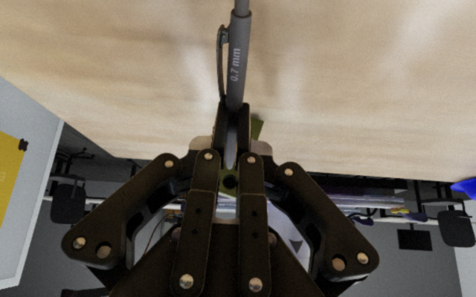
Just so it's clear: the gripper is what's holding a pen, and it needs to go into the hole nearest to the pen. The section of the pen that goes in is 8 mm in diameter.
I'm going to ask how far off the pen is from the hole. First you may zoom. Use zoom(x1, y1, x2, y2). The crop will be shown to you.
zoom(180, 120, 280, 220)
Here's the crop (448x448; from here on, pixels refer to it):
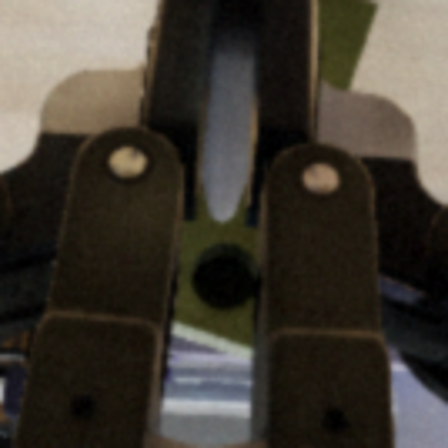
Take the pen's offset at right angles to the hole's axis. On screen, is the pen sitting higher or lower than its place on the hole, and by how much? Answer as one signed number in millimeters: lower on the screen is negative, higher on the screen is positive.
+7.6 mm
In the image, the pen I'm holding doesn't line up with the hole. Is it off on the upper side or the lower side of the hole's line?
upper
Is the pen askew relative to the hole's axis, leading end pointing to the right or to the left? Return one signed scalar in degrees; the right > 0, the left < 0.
0
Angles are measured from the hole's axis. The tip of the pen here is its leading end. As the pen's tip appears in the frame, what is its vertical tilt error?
Tip tilted down
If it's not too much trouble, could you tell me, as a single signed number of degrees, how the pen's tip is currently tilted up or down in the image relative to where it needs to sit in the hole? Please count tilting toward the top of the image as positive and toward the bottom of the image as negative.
-18°
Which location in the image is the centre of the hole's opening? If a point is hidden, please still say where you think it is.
[225, 276]
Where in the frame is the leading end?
[221, 212]
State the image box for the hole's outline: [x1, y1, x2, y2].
[191, 243, 258, 309]
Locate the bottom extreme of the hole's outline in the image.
[224, 309]
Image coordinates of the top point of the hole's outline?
[225, 242]
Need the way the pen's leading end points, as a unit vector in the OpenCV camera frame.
[-0.05, 0.57, 0.82]
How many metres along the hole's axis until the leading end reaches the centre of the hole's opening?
Can't tell exactly when looking along the axis: probably 0.0190 to 0.0440 m. A look from the side would settle it.
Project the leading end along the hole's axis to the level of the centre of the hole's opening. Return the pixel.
[218, 238]
